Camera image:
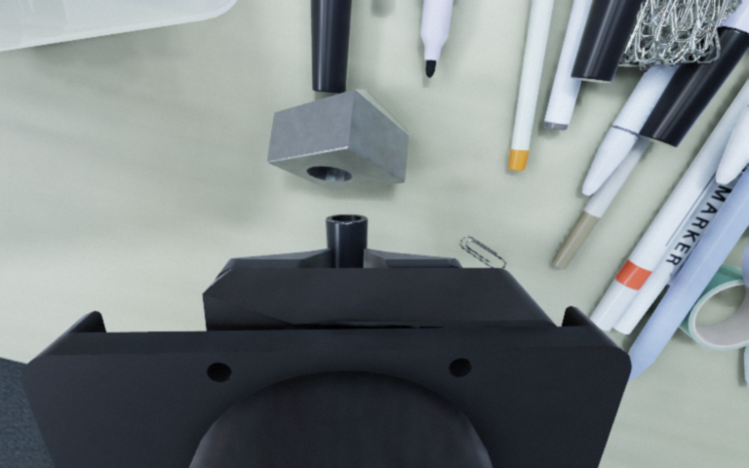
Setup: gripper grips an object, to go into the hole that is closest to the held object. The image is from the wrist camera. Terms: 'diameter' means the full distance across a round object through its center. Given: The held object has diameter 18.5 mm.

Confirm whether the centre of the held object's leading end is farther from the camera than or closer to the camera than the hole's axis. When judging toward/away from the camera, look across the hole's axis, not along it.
Farther
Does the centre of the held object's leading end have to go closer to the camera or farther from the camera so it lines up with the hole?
Closer
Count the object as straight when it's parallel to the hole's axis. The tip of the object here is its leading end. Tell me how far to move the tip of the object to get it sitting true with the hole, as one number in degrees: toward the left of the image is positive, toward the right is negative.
-8°
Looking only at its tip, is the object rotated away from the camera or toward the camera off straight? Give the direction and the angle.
Toward the camera, 23°
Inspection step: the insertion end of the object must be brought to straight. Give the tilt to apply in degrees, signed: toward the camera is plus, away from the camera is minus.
-23°
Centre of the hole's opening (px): [329, 174]
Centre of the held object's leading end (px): [346, 218]
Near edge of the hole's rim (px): [329, 166]
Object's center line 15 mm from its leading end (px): [347, 251]
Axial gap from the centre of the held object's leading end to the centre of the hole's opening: 17.0 mm
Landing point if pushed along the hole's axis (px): [350, 180]
